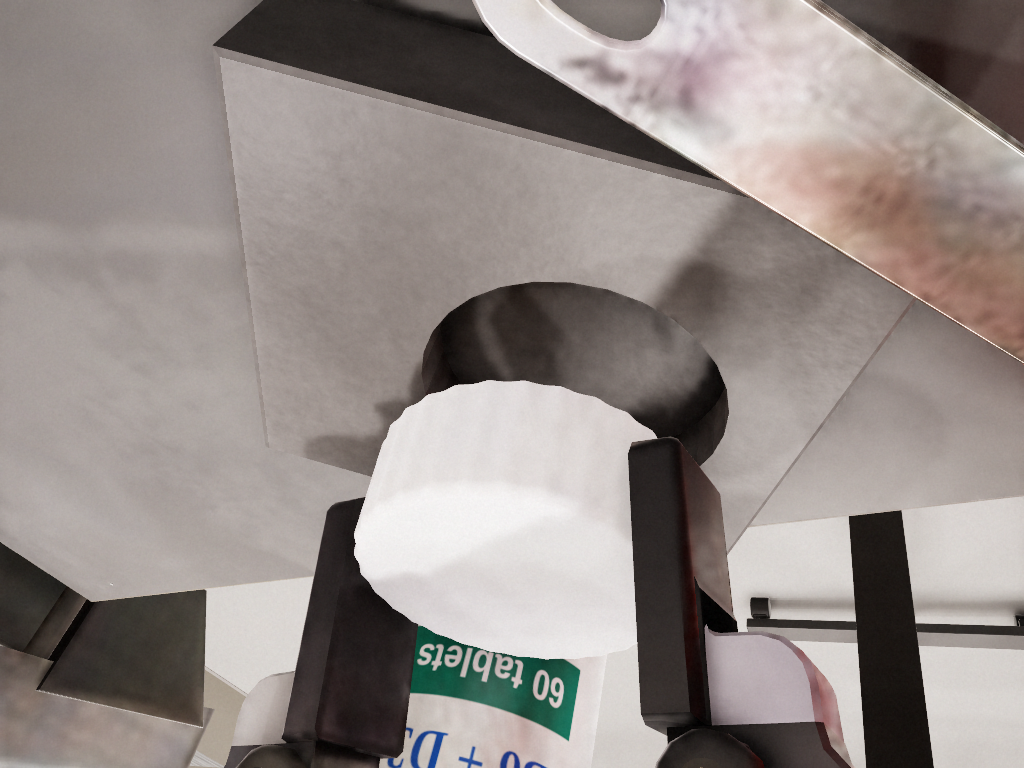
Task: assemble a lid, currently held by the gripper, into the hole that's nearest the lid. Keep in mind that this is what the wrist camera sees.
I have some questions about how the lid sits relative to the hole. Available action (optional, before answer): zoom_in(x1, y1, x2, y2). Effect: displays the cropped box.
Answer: zoom_in(240, 180, 780, 720)
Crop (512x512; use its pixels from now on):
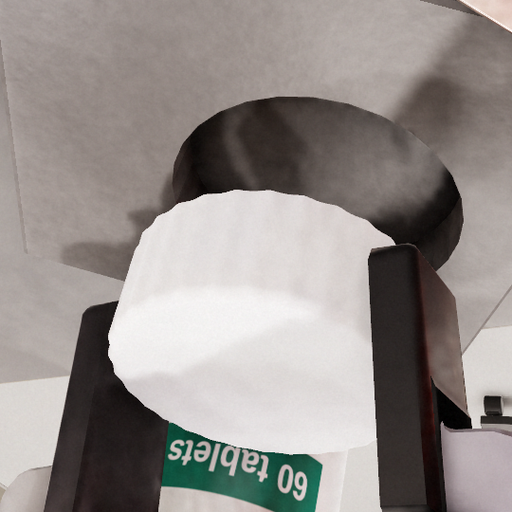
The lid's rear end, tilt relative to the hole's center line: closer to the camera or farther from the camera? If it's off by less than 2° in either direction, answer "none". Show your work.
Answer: If it were straight, the lid would be seen about 55° from end-on
It's seen about 54° from end-on
Its rear end leans 55 - 54 = 1° closer to the camera, so its leading end points farther from the camera
=> none
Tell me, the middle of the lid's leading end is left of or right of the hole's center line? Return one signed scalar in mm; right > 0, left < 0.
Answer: -3.2
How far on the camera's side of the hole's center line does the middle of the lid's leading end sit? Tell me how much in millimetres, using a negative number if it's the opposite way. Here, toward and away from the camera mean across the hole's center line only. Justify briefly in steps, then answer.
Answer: Leading end at (275, 289), hole at (312, 211)
Gap along the axis ≈ 12.0 mm
Pushed straight in, it lands at (288, 238)
Its miss has a component of 32.1 px farther from the camera
Scale that way ≈ 3.51 px/mm
Offset = 32.1 / 3.51 = 9.1 mm
=> -9.1
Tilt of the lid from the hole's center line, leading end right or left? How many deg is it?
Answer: 3° left
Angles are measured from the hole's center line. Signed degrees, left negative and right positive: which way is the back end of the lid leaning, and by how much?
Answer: +3°
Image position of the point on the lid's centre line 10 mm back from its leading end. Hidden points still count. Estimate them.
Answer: (266, 337)
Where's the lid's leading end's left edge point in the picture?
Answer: (134, 260)
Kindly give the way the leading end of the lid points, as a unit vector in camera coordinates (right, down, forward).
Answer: [0.16, -0.72, 0.68]
